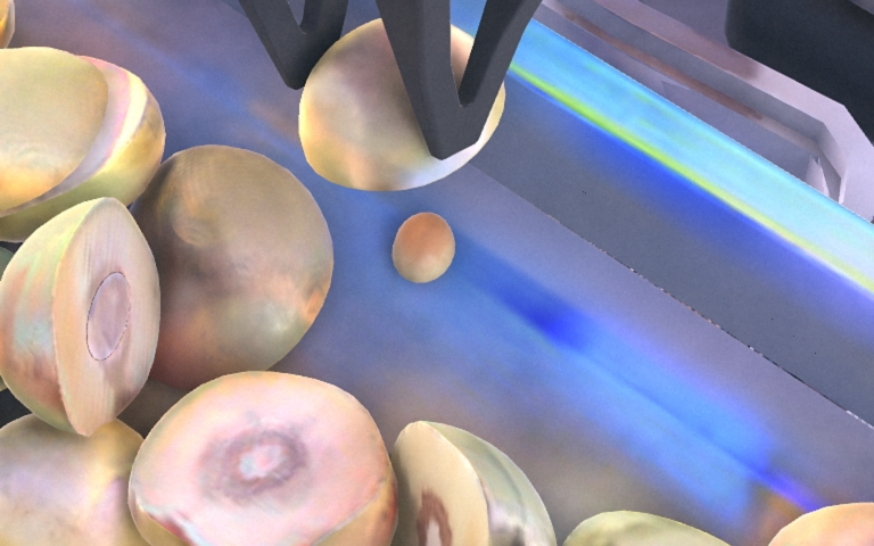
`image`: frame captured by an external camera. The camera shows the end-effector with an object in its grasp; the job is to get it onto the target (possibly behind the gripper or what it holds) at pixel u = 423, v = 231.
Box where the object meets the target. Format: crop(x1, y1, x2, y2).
crop(230, 0, 550, 320)
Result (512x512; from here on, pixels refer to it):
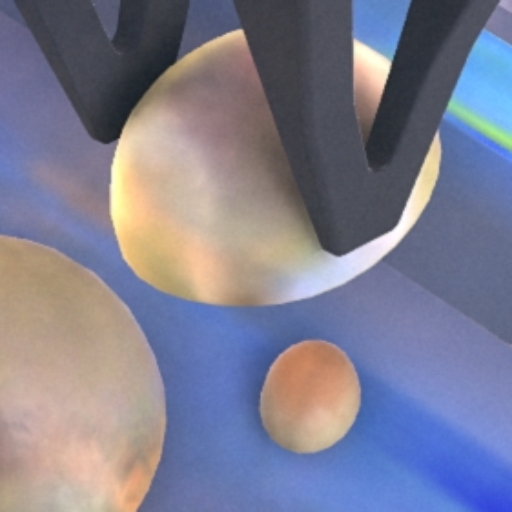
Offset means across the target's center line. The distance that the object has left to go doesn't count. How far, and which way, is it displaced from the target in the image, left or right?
4.8 mm left
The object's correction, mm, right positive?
4.8 mm
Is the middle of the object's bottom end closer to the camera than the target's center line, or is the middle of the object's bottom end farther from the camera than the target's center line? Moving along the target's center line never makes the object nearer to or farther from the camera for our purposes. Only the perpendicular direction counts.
Closer
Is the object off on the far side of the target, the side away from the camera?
No
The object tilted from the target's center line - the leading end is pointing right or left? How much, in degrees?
Right, 14 deg
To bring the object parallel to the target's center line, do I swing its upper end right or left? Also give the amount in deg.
Right, 14 deg
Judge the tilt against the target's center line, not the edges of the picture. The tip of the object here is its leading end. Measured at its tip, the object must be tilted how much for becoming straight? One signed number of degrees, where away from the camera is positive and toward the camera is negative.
+6°
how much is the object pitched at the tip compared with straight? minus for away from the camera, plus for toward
+6°
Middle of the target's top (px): [309, 370]
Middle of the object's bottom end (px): [277, 187]
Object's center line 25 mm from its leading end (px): [238, 77]
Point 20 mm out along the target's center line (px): [308, 299]
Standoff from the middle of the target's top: 0.0523 m
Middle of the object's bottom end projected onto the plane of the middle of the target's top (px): [282, 379]
